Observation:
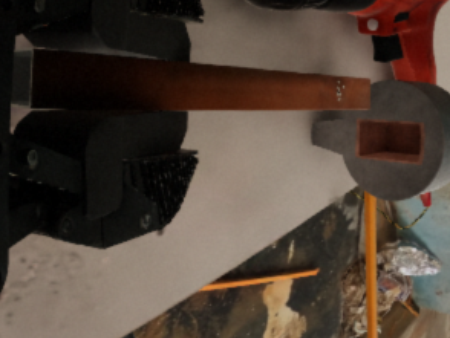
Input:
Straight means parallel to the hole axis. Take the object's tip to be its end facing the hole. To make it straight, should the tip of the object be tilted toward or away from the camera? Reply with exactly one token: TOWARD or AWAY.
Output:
TOWARD
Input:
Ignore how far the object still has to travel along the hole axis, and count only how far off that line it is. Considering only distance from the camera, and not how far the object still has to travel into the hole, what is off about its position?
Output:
It is too far from the camera
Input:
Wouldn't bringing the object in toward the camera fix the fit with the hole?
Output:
Yes
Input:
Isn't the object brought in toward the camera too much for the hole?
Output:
No
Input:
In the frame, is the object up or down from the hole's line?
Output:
It's up from the line in the frame.
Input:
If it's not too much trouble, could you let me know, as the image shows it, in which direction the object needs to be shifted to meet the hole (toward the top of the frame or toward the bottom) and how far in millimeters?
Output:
Toward the bottom of the frame, 31 mm
